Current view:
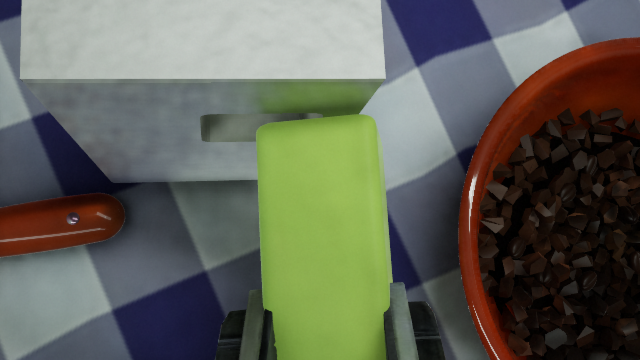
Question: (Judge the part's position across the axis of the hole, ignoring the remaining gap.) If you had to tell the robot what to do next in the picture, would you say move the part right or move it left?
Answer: I'd say move it left.
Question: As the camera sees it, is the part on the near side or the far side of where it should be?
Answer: the near side
